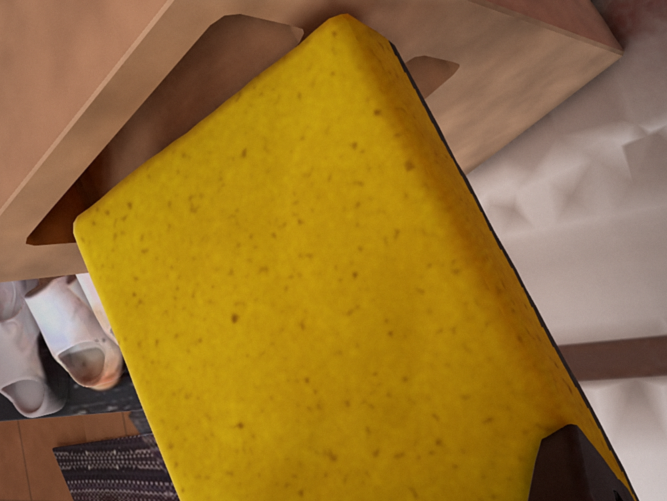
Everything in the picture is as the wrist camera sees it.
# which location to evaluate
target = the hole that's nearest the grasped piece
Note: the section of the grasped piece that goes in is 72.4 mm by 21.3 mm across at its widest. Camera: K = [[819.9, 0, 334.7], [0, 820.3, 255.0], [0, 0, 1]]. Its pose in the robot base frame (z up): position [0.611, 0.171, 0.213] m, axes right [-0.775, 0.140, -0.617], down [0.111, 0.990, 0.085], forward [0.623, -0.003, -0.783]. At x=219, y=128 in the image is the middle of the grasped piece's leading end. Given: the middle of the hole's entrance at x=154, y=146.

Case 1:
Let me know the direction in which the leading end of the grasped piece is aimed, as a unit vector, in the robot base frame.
[0.39, -0.92, 0.00]
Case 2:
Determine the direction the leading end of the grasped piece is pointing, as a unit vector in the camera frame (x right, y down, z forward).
[-0.43, -0.87, 0.24]
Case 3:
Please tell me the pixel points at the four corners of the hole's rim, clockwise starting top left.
x=223, y=10, x=311, y=30, x=107, y=240, x=18, y=246
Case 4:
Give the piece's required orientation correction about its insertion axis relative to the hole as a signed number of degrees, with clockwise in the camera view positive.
-11°
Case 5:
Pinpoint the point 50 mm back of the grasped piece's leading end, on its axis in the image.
x=329, y=360
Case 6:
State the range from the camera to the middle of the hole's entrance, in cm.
16.6 cm
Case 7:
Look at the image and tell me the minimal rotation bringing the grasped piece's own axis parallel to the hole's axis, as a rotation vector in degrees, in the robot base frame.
[0, 0, 2]
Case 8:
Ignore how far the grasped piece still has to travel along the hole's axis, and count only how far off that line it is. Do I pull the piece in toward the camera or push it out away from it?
Push it out away from the camera, 2.1 mm.
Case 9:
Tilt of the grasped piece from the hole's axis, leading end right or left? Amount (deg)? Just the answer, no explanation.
right, 1 deg
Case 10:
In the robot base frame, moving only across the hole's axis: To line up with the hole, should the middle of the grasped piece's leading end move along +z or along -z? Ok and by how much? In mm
+z, 7.0 mm
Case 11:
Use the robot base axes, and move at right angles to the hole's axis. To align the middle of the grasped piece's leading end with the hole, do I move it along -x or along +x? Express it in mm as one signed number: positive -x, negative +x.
-10.0
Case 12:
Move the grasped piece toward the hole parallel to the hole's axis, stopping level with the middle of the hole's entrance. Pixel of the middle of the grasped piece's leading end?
x=212, y=113
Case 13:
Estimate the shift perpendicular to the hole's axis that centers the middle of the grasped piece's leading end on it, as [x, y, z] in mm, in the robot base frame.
[10.0, 4.5, 7.0]
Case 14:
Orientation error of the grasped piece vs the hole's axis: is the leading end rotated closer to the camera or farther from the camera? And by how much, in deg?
closer, 1 deg
